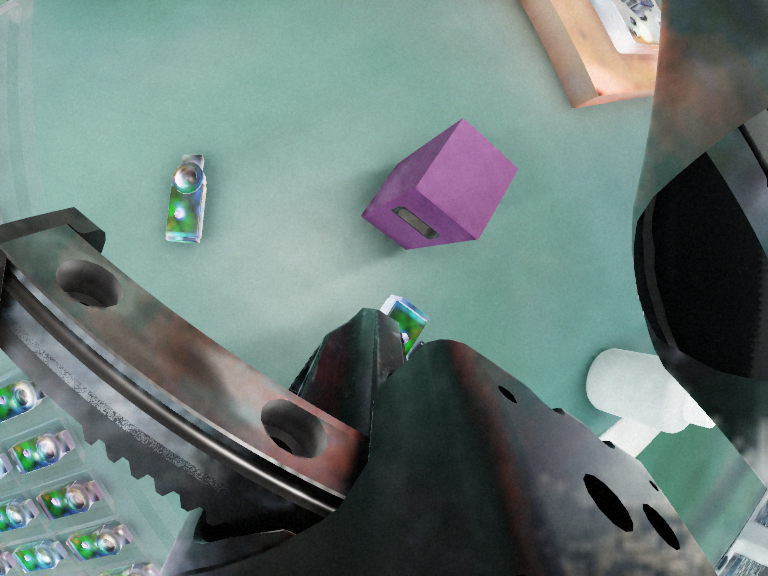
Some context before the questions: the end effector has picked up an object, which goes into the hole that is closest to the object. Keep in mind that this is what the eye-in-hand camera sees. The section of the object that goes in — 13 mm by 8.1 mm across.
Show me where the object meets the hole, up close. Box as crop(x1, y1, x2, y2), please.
crop(380, 160, 570, 350)
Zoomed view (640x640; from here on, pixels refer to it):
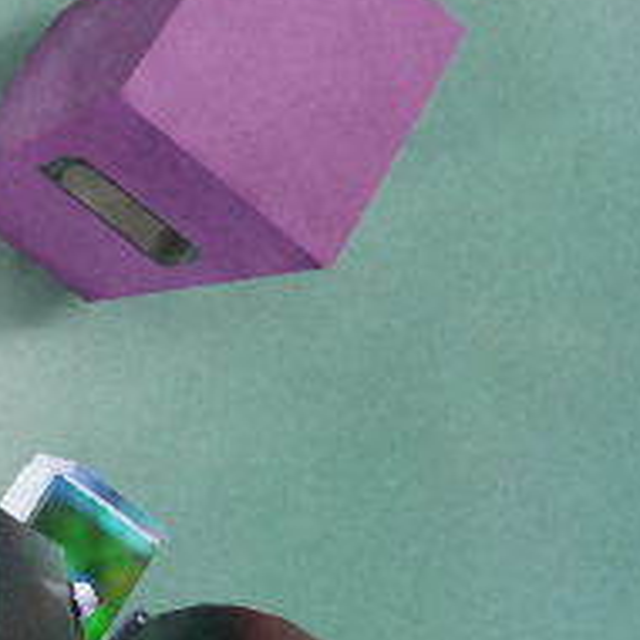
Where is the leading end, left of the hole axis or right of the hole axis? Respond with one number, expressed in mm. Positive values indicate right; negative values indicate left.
12.4
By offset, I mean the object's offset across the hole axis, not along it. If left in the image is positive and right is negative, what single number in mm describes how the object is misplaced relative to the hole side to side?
-12.4 mm
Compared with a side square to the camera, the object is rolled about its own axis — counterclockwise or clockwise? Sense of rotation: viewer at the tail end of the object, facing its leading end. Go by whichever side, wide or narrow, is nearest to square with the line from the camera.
Clockwise
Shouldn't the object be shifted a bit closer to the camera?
No
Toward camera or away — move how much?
3.7 mm away from the camera.
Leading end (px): (104, 492)
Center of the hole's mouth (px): (121, 212)
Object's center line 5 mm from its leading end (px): (74, 539)
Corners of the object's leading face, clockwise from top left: (34, 449), (73, 458), (175, 536), (133, 522)
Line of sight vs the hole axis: 71 degrees
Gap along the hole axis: 24.2 mm
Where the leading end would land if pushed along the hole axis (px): (239, 272)
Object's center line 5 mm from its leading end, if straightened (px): (75, 540)
